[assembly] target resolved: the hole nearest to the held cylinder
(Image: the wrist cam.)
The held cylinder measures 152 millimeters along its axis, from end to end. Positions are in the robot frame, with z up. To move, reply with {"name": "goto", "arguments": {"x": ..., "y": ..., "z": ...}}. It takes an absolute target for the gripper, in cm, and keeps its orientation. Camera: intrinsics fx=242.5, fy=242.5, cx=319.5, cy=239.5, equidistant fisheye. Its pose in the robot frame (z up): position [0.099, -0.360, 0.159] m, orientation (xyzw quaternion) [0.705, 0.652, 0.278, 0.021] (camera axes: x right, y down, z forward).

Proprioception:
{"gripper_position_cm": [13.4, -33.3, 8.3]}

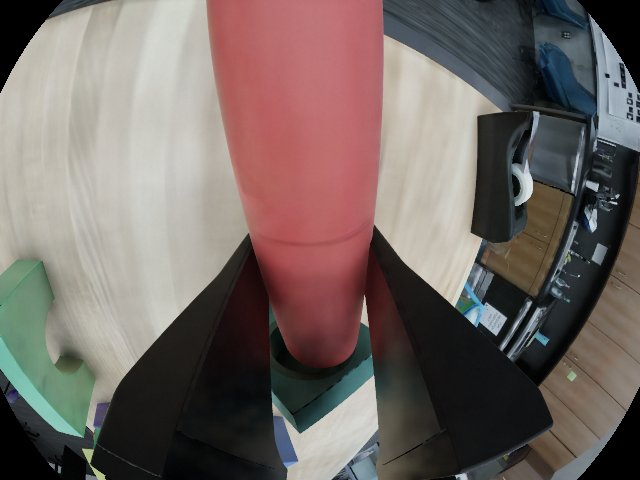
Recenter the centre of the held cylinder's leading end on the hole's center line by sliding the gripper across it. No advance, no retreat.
{"name": "goto", "arguments": {"x": 13.4, "y": -33.9, "z": 7.7}}
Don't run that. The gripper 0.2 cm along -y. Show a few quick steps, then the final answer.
Now at [13.4, -33.3, 8.3]
Move by [0.0, -0.2, 0.0]
x: 13.4 + 0.0 = 13.4
y: -33.3 - 0.2 = -33.5
z: 8.3 + 0.0 = 8.3
So: {"name": "goto", "arguments": {"x": 13.4, "y": -33.5, "z": 8.3}}
